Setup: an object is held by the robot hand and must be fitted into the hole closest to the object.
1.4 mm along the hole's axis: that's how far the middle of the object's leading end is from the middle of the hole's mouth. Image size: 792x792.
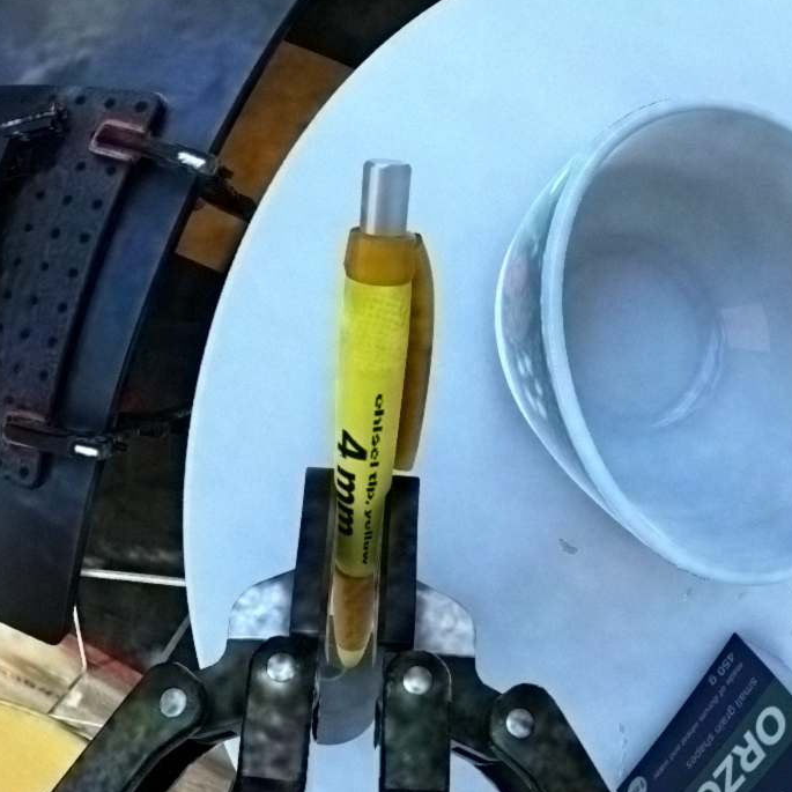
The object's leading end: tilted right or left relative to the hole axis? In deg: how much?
1° left
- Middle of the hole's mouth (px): (327, 662)
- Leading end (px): (349, 661)
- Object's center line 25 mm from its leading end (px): (353, 617)
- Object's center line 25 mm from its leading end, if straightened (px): (351, 617)
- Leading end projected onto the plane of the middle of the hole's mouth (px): (349, 663)
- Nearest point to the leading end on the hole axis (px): (327, 659)
